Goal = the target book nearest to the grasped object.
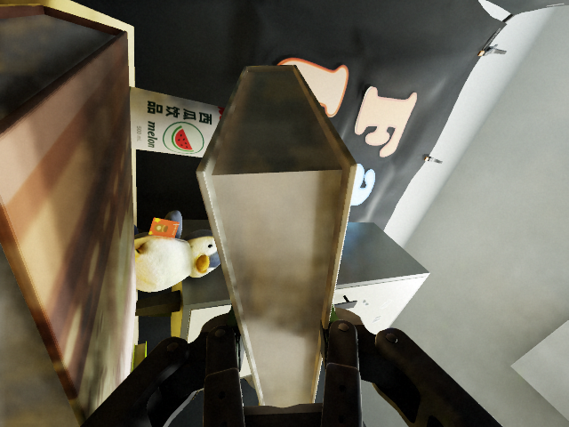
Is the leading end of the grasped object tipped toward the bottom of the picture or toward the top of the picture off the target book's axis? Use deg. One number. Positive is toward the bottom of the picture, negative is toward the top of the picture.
-1

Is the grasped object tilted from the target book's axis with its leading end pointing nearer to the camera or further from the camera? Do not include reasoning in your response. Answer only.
further

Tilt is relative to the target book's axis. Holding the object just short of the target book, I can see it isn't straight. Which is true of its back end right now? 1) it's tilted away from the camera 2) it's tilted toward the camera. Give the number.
2

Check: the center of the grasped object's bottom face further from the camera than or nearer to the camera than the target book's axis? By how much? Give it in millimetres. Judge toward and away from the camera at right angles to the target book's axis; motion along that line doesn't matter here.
Unclear from this view: somewhere between 28 mm nearer and 6 mm nearer. I'd look again from closer, or from another side.
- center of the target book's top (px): (122, 285)
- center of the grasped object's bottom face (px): (254, 252)
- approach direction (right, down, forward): [-0.89, -0.03, -0.46]
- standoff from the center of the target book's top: 90 mm
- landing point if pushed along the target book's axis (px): (122, 259)
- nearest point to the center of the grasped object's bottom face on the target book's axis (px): (252, 274)
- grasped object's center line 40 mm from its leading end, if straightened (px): (297, 250)
